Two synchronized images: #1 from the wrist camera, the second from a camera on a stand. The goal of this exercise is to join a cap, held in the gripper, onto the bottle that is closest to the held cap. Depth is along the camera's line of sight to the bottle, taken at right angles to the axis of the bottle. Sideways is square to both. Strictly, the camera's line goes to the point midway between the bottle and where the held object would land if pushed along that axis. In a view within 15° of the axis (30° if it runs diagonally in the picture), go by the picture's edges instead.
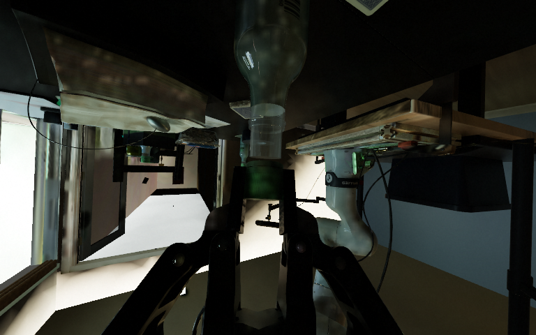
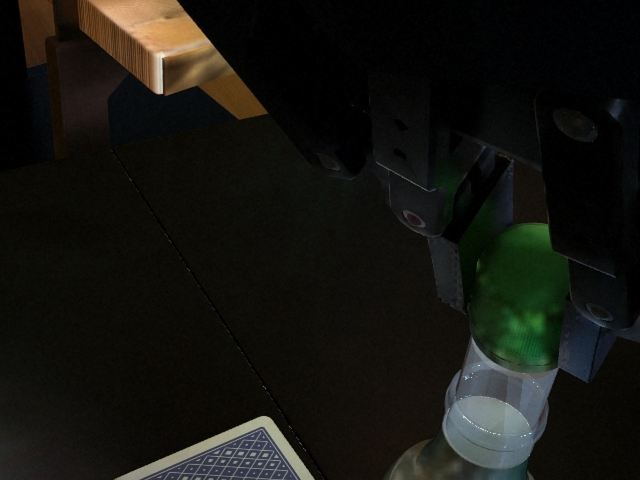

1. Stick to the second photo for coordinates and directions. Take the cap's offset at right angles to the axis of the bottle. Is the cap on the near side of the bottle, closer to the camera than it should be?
No
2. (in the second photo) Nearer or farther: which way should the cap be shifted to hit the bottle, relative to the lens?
Nearer
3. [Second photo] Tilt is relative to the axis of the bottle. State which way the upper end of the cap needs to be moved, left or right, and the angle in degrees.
Right, 2.9 degrees
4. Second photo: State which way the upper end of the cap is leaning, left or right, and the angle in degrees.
Left, 2.9 degrees
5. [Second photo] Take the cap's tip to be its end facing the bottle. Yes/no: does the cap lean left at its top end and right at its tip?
yes
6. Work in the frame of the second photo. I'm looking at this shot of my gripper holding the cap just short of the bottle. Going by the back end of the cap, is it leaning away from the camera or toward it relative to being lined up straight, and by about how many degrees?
Toward the camera, 13.6°
